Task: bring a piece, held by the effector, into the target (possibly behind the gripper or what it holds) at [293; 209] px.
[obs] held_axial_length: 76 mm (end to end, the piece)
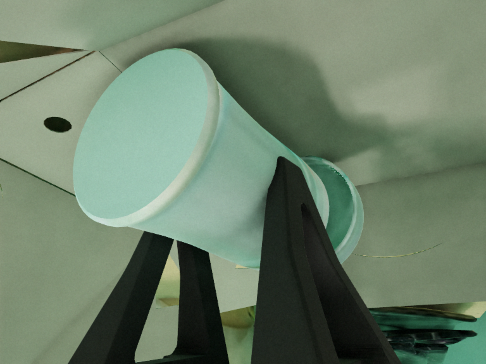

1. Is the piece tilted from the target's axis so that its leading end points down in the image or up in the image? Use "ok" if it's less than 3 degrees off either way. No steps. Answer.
ok

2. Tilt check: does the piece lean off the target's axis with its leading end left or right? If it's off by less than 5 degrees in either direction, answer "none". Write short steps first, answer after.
Leading end at (274, 214)
50 mm back along its center line: (197, 167)
If it were straight, that would be at (215, 158)
The difference has a component of 19.1 px left
At about 2.91 px/mm, that's 19.1 / 2.91 = 6.6 mm
Its tail end leans asin(6.6 / 50) = 8° that way, so its leading end points right
Final answer: Right

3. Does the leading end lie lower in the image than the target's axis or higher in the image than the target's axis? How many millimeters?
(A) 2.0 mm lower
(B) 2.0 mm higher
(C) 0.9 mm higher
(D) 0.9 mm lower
A

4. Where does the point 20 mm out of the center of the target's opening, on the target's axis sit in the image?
(276, 190)

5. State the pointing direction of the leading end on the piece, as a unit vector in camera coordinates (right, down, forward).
[0.54, 0.35, 0.77]

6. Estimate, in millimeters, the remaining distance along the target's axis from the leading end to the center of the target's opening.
3.5 mm

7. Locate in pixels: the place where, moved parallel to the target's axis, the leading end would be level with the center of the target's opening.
(277, 217)

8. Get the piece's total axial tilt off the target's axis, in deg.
8 degrees
